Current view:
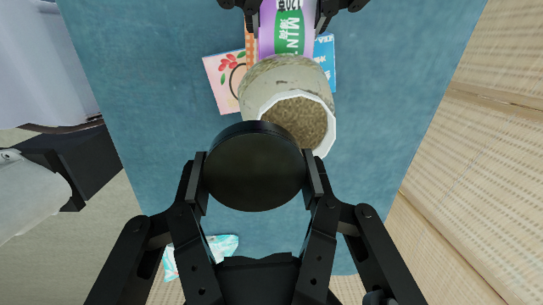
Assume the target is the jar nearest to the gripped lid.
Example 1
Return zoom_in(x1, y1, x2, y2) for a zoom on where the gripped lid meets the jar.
zoom_in(90, 0, 390, 300)
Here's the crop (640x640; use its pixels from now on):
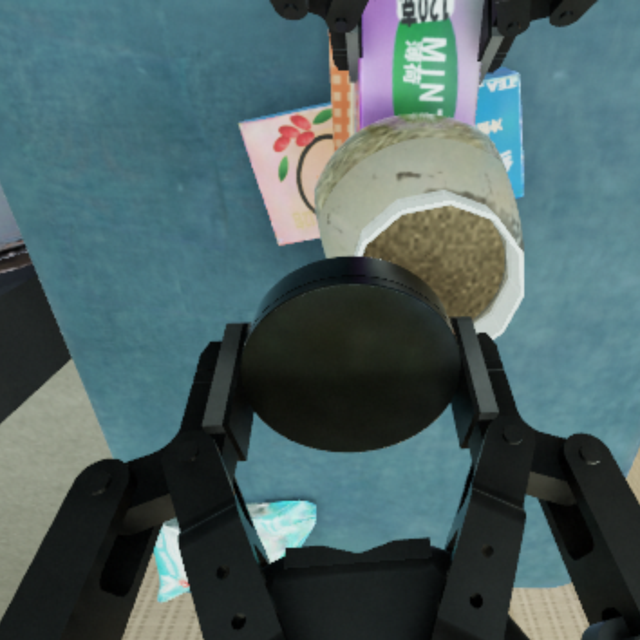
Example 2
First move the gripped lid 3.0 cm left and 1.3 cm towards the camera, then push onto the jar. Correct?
No. That move goes the wrong way. Swing the gripped lid's back end 3° left and 4° towards the camera, pivoting on its leading end. Shift the gripped lid 3.0 cm right and 1.3 cm towards the camera. Then guide it straight on.
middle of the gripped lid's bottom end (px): [352, 346]
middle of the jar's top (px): [437, 291]
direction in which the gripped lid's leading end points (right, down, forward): [-0.09, -0.55, 0.83]
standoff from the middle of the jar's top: 0.7 cm
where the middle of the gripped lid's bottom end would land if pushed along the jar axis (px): [353, 335]
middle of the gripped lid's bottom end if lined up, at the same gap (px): [440, 301]
